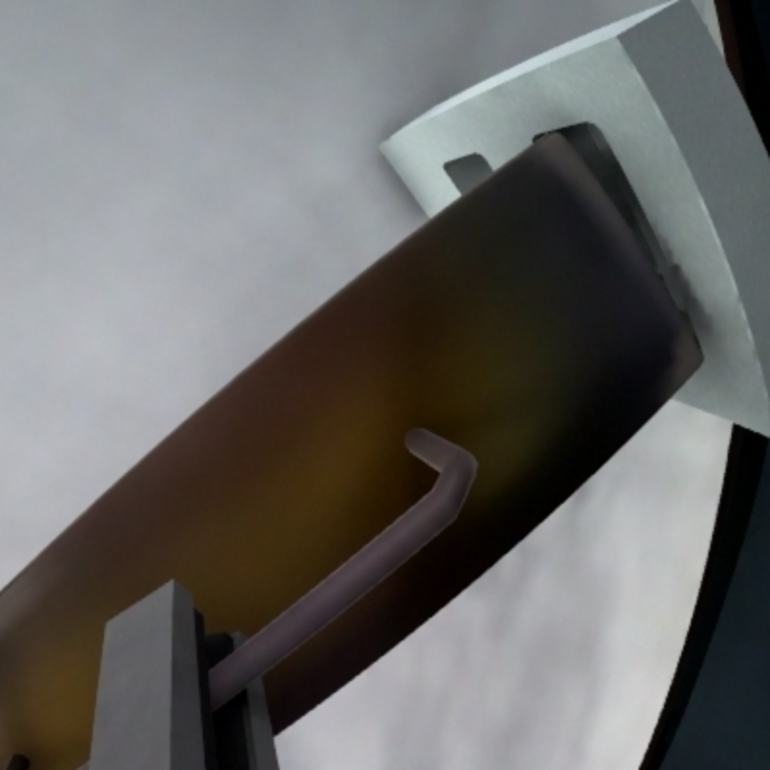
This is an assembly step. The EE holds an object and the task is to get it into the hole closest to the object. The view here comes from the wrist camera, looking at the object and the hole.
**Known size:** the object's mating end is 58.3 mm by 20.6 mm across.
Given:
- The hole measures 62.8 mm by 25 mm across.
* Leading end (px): (617, 251)
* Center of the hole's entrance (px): (624, 247)
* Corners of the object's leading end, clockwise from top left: (519, 156), (560, 126), (708, 360), (655, 360)
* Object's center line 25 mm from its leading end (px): (546, 314)
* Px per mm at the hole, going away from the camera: 2.3
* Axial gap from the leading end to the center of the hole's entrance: 7.6 mm
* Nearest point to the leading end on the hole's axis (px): (606, 264)
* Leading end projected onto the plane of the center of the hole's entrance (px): (637, 235)
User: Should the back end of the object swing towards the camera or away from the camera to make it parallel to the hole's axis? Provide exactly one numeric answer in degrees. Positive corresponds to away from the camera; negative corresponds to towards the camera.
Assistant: 1
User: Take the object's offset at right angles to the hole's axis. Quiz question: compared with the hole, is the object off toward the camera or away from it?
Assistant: Toward it
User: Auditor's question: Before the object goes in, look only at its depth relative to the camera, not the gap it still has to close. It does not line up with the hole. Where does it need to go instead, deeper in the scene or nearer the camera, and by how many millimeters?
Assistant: Deeper in the scene, 7.4 mm
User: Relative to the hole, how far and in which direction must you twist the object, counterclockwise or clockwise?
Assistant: Twist it 12° clockwise.
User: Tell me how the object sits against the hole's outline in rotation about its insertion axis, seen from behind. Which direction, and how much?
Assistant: Counterclockwise, 12 degrees
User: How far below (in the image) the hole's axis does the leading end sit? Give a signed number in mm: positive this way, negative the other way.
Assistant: -0.3
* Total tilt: 1 deg
